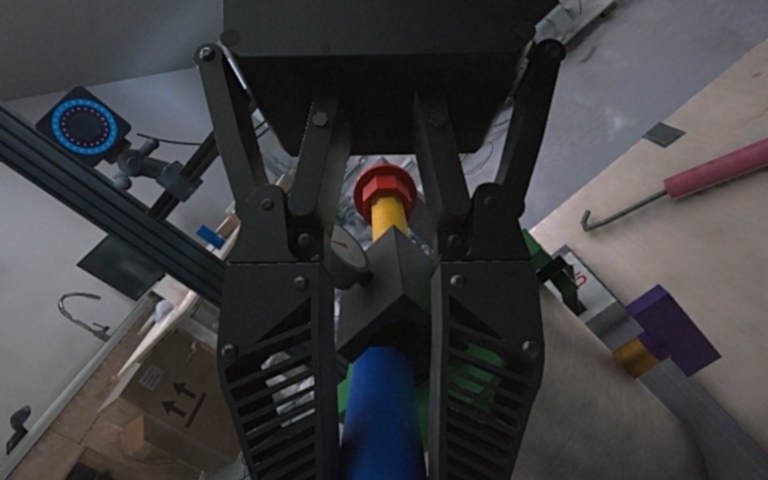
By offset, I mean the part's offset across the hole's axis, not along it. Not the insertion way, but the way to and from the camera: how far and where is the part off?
4 mm too far from the camera

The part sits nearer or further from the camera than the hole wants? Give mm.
Further, 4 mm.

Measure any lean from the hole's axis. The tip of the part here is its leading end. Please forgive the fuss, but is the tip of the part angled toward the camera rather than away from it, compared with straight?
No

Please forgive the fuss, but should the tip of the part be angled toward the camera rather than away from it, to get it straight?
Yes

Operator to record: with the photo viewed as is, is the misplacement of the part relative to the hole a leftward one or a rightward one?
Leftward

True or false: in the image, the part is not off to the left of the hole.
False
